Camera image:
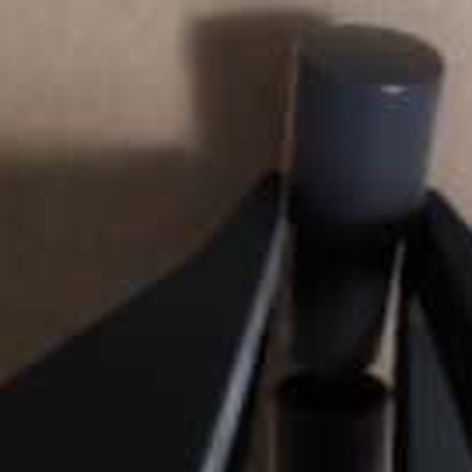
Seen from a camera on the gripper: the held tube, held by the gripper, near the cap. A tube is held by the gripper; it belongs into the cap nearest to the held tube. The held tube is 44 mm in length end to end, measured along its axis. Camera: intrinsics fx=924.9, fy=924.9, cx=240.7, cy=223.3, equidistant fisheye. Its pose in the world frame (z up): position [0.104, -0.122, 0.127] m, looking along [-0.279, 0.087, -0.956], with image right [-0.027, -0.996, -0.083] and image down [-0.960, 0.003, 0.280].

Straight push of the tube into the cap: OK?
Not yet. Tilt the tube's rear end 6 deg to the left and 17 deg further from the camera, pivoting on its leading end. Then guide it straight in.
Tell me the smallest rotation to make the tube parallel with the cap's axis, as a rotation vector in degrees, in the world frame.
[0, 17, 6]
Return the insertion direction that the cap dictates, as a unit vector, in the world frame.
[-1.00, 0.00, 0.00]
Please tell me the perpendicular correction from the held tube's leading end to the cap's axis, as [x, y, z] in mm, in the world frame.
[0.0, 0.2, -0.1]
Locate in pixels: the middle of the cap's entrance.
(330, 390)
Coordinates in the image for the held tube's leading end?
(332, 343)
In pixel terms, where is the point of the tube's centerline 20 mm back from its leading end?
(349, 224)
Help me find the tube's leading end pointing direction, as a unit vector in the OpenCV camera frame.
[-0.05, 0.83, 0.56]
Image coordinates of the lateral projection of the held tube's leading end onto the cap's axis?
(330, 343)
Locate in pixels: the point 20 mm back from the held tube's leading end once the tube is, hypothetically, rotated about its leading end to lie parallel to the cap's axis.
(332, 204)
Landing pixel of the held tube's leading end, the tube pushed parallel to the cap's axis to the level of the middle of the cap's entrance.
(331, 390)
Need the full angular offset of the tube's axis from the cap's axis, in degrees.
18
